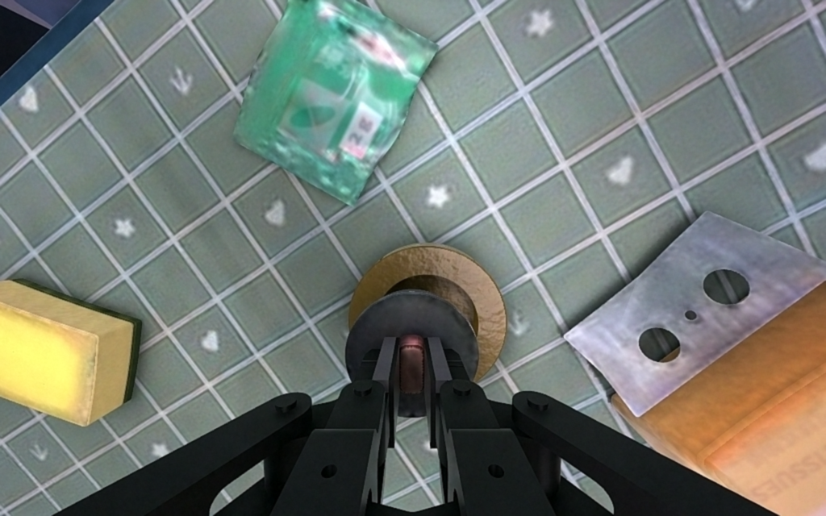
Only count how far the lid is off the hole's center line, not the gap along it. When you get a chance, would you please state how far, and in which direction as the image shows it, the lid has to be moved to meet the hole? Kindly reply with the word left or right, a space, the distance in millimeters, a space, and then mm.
right 7.0 mm

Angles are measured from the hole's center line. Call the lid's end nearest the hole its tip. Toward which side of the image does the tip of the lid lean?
Left

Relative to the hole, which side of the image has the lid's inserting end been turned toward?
Left
